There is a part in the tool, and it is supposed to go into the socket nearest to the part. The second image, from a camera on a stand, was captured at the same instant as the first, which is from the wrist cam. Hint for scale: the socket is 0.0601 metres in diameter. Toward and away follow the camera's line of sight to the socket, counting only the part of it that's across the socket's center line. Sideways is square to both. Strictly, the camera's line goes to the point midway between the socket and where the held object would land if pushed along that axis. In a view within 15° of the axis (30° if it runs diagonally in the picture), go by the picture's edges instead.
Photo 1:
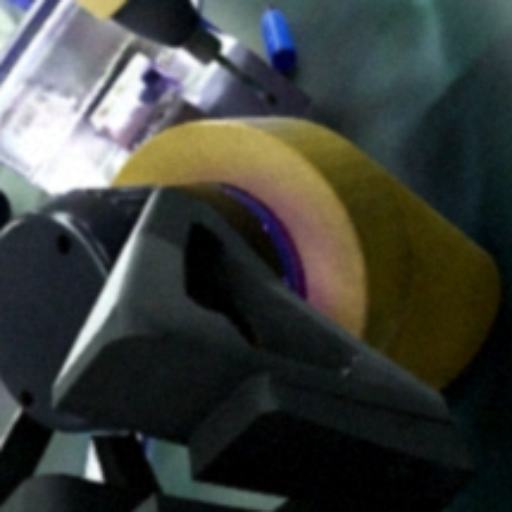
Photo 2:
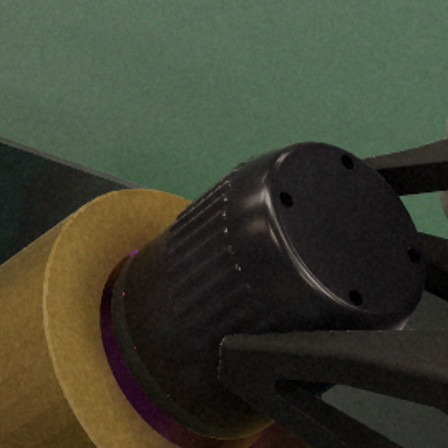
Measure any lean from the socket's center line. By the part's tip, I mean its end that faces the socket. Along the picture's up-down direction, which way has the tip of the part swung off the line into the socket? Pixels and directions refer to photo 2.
Downward
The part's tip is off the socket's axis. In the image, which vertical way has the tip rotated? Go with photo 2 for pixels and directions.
Down
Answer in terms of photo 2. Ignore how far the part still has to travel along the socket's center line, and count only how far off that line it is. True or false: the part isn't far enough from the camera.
False
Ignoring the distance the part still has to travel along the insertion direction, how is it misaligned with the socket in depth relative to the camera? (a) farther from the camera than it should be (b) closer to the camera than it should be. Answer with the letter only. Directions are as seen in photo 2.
a
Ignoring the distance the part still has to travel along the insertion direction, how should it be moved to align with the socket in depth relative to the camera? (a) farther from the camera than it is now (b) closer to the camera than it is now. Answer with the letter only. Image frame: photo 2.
b
